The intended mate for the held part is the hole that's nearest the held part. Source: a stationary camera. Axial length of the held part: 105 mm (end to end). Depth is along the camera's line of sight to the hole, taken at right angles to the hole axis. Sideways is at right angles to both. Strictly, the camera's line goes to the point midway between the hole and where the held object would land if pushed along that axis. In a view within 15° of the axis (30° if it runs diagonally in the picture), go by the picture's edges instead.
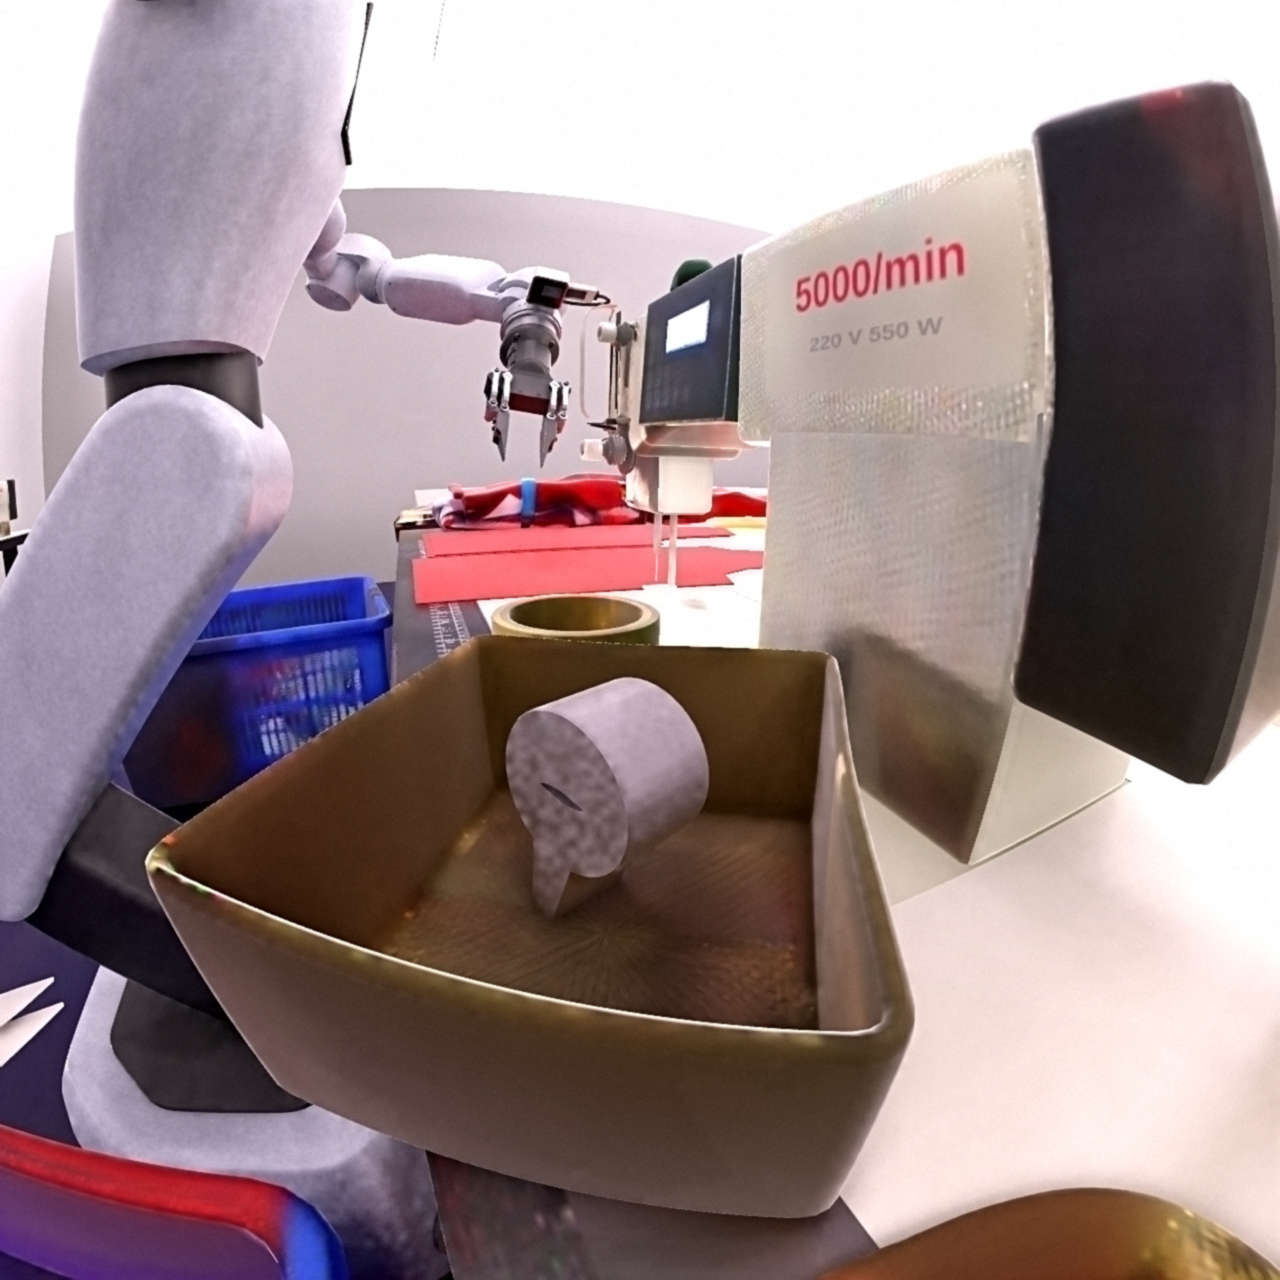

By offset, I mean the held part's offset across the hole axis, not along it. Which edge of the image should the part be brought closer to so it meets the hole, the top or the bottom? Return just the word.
bottom

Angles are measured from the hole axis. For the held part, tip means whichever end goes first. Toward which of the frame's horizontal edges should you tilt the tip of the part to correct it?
Toward the bottom edge

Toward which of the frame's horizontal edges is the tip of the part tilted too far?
Toward the top edge

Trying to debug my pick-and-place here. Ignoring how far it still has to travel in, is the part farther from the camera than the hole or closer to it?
Farther

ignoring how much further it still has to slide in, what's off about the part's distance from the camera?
it's too far
